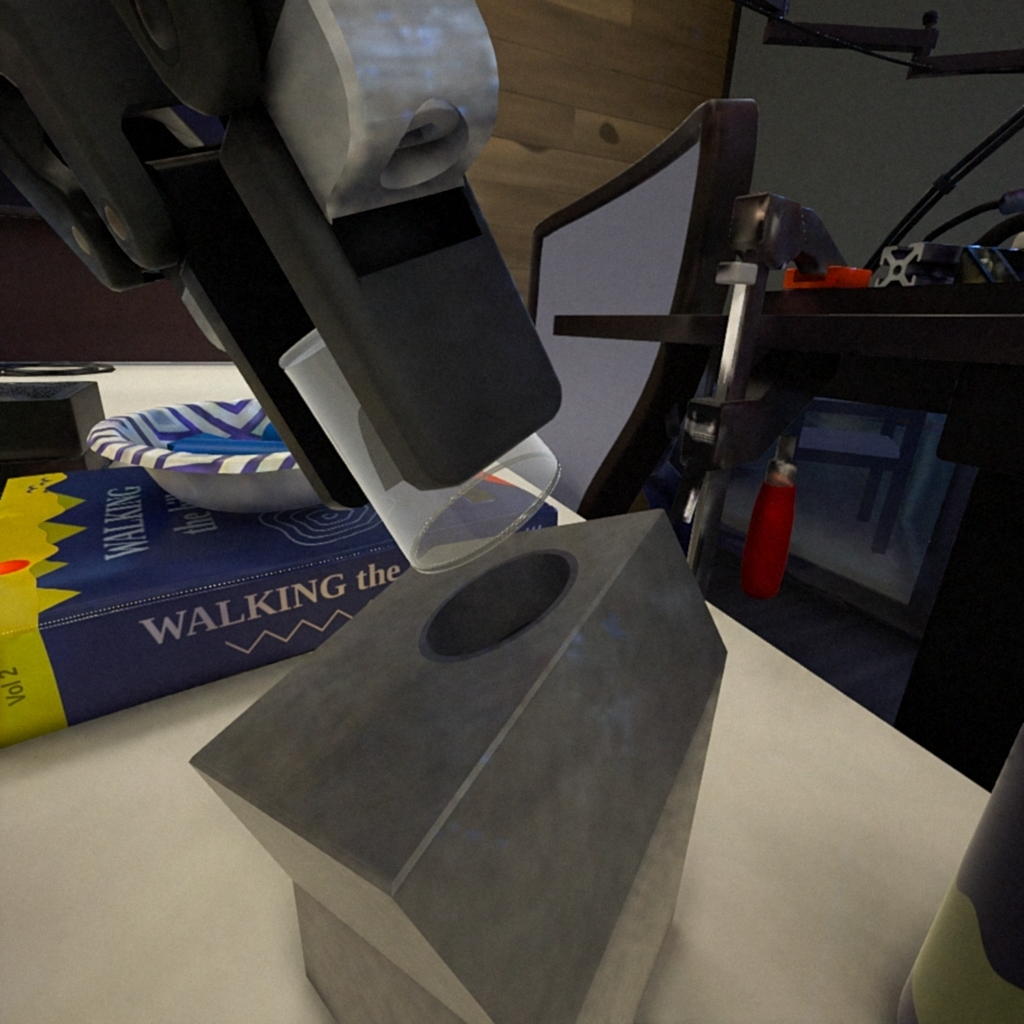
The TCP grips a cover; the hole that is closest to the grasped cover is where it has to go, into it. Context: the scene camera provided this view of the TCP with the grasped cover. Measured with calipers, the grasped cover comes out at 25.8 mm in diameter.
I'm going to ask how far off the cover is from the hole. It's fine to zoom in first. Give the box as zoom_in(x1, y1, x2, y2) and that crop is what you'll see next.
zoom_in(250, 320, 810, 880)
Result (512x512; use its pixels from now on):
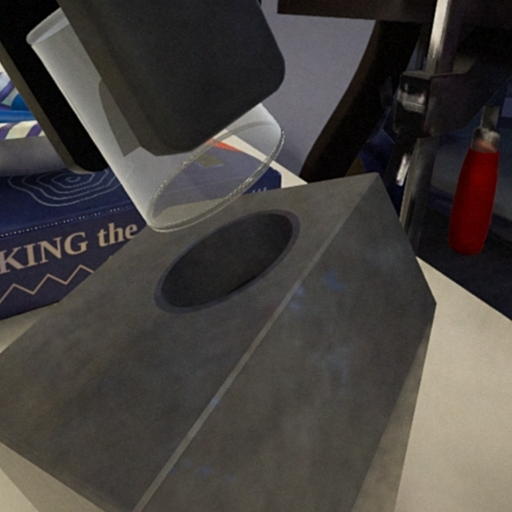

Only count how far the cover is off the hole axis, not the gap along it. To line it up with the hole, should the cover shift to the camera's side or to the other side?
the other side

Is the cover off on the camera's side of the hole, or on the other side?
the camera's side

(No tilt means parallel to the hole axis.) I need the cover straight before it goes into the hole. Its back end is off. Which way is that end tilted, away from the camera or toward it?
Toward the camera.

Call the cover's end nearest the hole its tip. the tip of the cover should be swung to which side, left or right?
left

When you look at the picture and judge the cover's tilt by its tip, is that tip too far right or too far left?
The tip is too far right.

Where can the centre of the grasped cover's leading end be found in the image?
(214, 174)

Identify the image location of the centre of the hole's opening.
(225, 256)

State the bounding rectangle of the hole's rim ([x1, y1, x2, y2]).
[160, 213, 292, 307]

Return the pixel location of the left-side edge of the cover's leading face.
(148, 222)

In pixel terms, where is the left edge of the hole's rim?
(160, 294)

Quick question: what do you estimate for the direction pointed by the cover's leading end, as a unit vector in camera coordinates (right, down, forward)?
[0.54, 0.75, 0.38]

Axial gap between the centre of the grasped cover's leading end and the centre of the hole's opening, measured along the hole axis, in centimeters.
1.86 cm

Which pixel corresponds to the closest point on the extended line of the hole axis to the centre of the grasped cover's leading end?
(178, 174)

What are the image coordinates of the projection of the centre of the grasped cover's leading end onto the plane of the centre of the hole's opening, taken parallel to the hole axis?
(265, 266)

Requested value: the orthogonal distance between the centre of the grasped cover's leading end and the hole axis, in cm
1.36
